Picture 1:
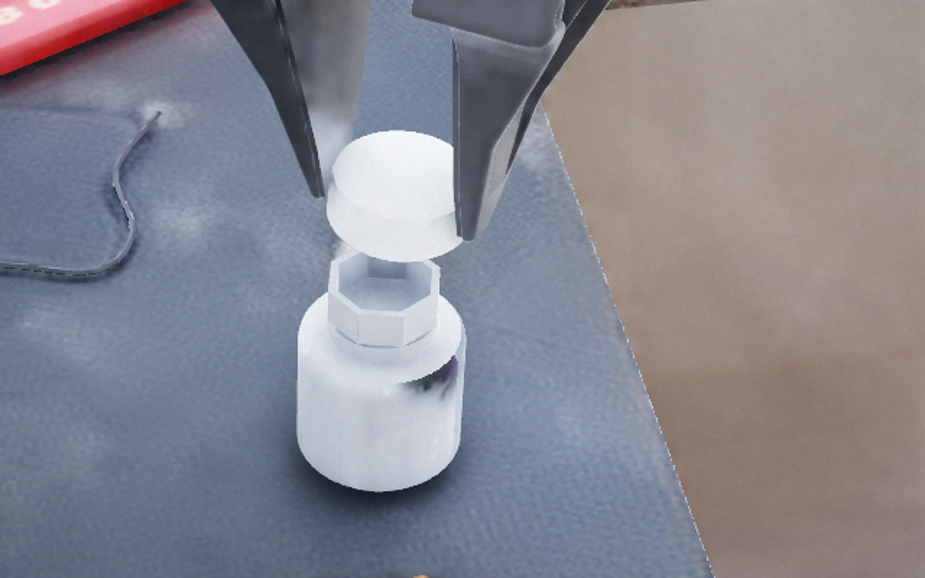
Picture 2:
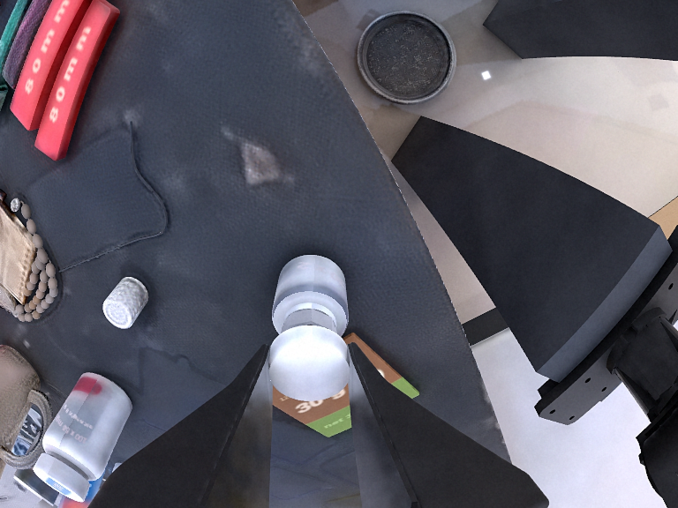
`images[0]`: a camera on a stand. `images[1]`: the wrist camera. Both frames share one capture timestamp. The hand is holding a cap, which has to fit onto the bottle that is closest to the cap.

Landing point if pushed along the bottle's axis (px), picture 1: (397, 263)
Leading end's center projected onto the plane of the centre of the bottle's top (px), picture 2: (310, 333)
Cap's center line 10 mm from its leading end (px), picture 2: (309, 373)
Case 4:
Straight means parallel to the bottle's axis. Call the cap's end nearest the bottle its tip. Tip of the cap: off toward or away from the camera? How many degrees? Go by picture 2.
Away, 2.1°
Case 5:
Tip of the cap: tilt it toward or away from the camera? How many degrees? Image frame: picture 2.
Toward, 2.1°
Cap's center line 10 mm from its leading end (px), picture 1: (403, 178)
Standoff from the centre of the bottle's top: 11 mm
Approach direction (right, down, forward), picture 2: [-0.02, -0.47, 0.88]
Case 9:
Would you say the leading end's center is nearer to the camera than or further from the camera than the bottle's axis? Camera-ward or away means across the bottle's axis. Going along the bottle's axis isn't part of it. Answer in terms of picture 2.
Nearer
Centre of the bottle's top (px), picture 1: (384, 279)
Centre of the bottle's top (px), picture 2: (308, 343)
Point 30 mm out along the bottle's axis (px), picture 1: (386, 154)
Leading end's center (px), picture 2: (308, 353)
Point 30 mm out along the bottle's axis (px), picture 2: (304, 406)
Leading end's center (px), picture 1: (398, 219)
